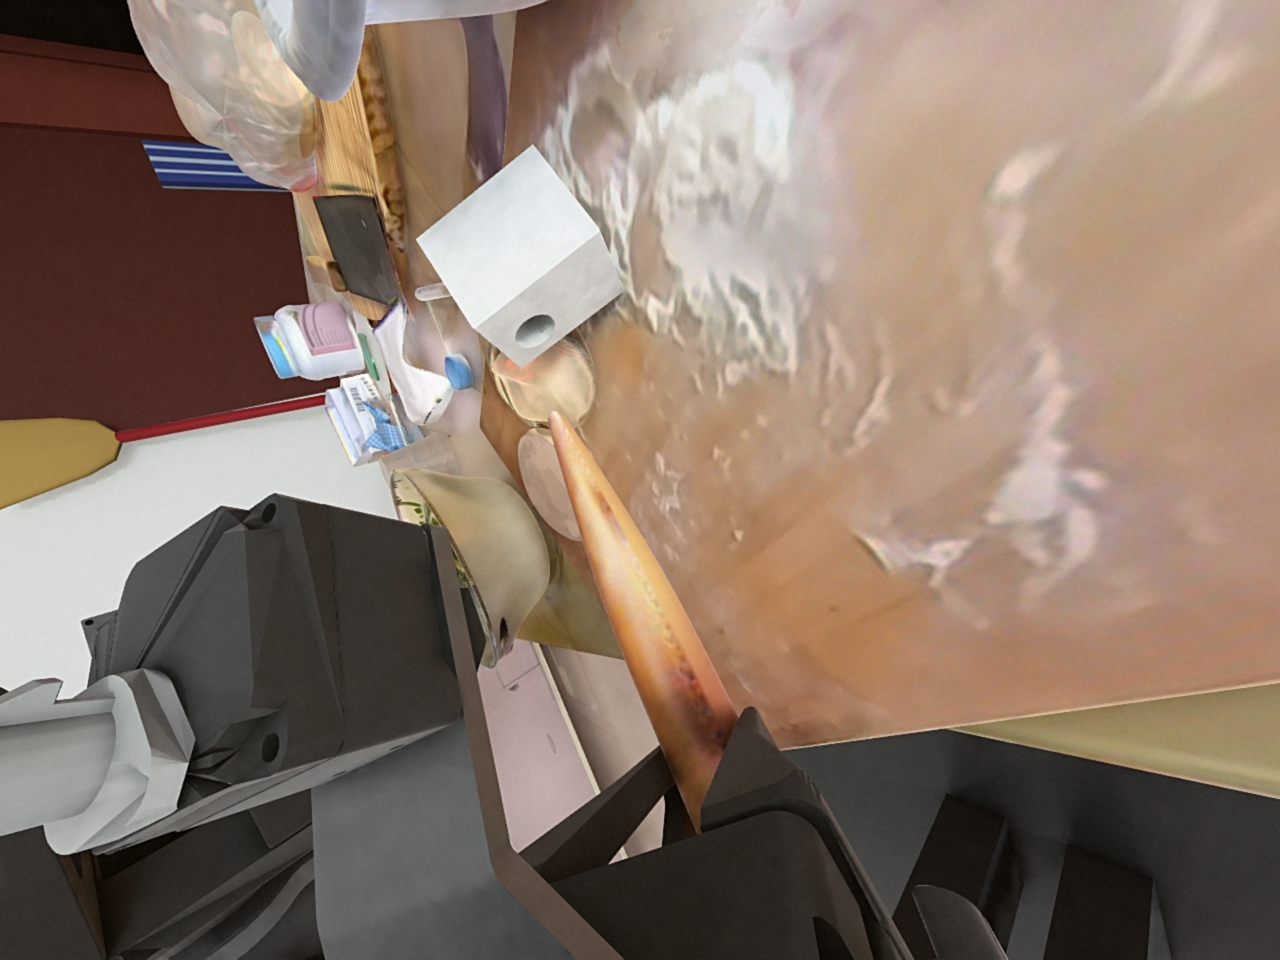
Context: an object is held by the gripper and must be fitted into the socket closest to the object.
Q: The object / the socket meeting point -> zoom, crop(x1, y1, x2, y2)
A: crop(470, 230, 750, 510)
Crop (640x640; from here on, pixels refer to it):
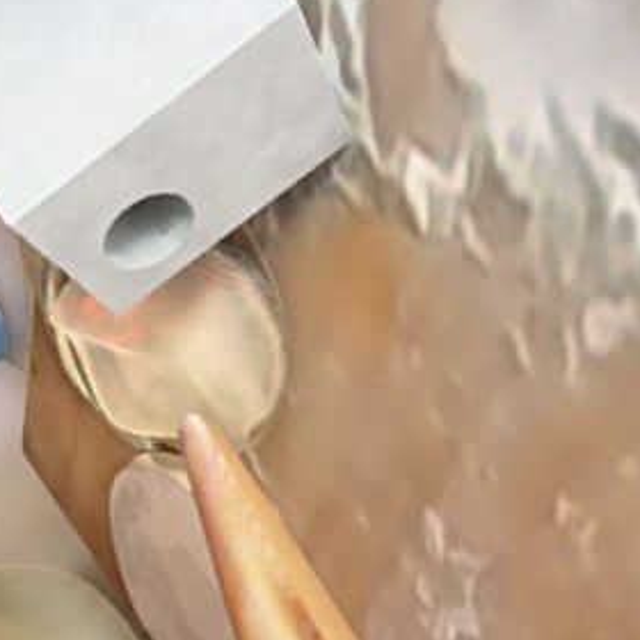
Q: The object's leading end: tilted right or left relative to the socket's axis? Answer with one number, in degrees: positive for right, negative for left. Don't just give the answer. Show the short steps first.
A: Leading end at (190, 418)
30 mm back along its center line: (264, 579)
If it were straight, that would be at (287, 565)
The difference has a component of 26.7 px left
At about 6.37 px/mm, that's 26.7 / 6.37 = 4.2 mm
Its rear end leans asin(4.2 / 30) = 8° that way, so its leading end points right
Final answer: 8
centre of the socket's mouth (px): (149, 232)
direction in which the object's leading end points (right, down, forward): [-0.43, -0.88, 0.22]
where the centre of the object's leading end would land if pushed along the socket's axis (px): (89, 264)
